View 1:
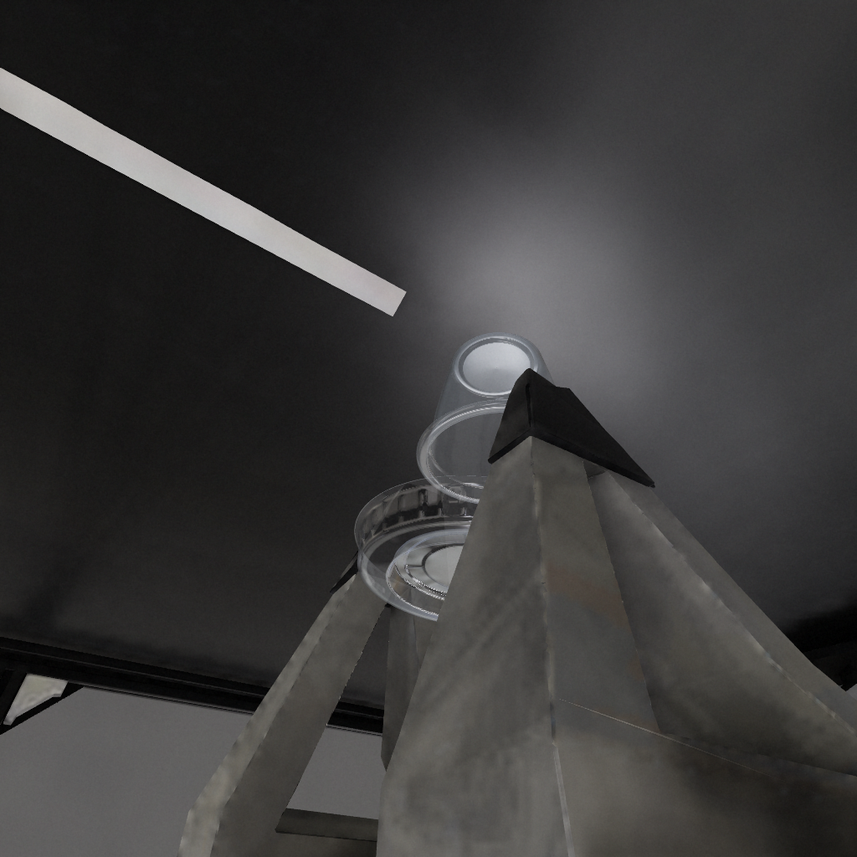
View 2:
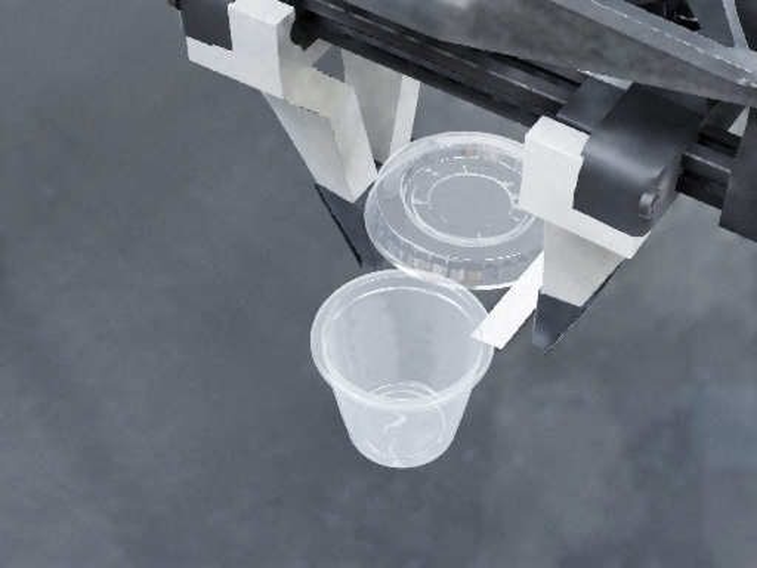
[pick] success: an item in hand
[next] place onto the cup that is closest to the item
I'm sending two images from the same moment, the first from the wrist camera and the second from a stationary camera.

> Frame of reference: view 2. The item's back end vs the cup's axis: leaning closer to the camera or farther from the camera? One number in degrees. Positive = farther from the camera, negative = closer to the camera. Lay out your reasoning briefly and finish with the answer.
If it were straight, the item would be seen about 44° from end-on
It's seen about 48° from end-on
Its back end leans 48 - 44 = 4° farther from the camera, so its leading end points closer to the camera
So: 4
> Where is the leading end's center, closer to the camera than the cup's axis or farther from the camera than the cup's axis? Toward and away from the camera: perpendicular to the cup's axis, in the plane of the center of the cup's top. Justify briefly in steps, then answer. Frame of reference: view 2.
View 2: leading end at (469, 216), cup at (402, 334)
View 1: leading end at (473, 547), cup at (501, 462)
Let g be the gap along the axis, d the offset away from view 2's camera, and s the offset to the right in view 2
s ≈ 14.6 mm
In view 2 it looks 26.7 mm out along the axis: 0.64 g + 0.76 d - 0.02 s = 26.7
In view 1 it looks 16.5 mm out along the axis: 0.81 g - 0.08 d - 0.58 s = 16.5
Solving: g = 31.7 mm, d = 8.8 mm
So: Farther
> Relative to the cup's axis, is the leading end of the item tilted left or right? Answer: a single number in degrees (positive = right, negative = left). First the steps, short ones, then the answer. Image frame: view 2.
Leading end at (469, 216)
10 mm back along its center line: (472, 183)
If it were straight, that would be at (470, 184)
The difference has a component of 1.5 px right
At about 4.54 px/mm, that's 1.5 / 4.54 = 0.3 mm
Its back end leans asin(0.3 / 10) = 2° that way, so its leading end points left
So: -2
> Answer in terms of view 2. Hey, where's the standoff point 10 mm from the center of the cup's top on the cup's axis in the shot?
(402, 307)
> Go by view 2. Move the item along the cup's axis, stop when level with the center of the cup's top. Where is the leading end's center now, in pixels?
(464, 309)
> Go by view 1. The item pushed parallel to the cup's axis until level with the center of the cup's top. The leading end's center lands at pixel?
(472, 424)
